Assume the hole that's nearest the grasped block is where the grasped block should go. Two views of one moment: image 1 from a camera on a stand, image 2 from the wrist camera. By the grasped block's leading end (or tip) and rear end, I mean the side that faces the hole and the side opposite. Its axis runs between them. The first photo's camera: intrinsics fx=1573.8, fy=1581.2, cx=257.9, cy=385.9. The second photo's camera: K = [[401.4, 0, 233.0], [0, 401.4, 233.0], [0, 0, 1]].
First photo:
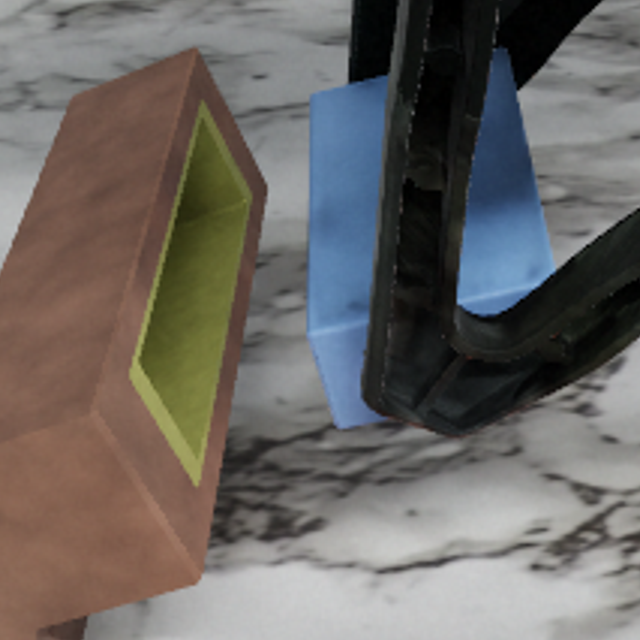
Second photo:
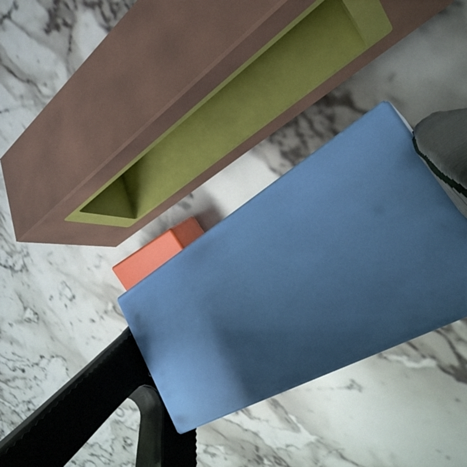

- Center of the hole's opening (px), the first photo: (200, 272)
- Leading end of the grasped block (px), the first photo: (321, 245)
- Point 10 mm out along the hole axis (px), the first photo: (268, 248)
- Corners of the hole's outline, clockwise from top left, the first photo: (201, 115), (247, 203), (198, 462), (138, 362)
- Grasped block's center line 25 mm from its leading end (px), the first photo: (512, 202)
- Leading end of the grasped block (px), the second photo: (242, 218)
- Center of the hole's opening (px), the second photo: (207, 136)
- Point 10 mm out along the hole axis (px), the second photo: (226, 182)
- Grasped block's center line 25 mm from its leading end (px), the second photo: (314, 346)
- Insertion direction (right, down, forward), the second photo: [-0.35, -0.89, 0.31]
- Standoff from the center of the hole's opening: 16.8 mm
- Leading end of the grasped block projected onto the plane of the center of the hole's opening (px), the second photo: (211, 141)
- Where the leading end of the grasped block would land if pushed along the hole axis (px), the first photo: (205, 286)
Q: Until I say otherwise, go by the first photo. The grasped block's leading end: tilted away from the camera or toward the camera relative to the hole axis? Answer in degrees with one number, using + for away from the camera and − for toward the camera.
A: -7
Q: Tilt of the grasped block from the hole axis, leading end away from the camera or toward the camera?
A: Toward
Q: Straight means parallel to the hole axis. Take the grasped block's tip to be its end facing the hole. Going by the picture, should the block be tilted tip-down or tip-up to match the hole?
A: tip-down
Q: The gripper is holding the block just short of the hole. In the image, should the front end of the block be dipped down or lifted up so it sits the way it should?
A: down
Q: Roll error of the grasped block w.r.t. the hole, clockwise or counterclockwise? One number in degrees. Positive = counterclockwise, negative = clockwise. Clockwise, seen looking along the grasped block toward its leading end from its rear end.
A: 1
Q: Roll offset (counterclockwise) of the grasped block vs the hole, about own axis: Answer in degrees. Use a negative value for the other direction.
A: 1
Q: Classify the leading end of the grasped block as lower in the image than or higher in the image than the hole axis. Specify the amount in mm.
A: Lower, 2.0 mm
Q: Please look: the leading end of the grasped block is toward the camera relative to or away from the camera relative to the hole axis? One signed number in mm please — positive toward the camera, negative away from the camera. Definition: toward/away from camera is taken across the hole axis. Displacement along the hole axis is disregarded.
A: -0.3
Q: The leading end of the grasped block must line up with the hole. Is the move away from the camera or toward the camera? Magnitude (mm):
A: Toward, 0.3 mm
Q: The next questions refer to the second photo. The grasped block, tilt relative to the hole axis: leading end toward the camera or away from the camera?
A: Toward
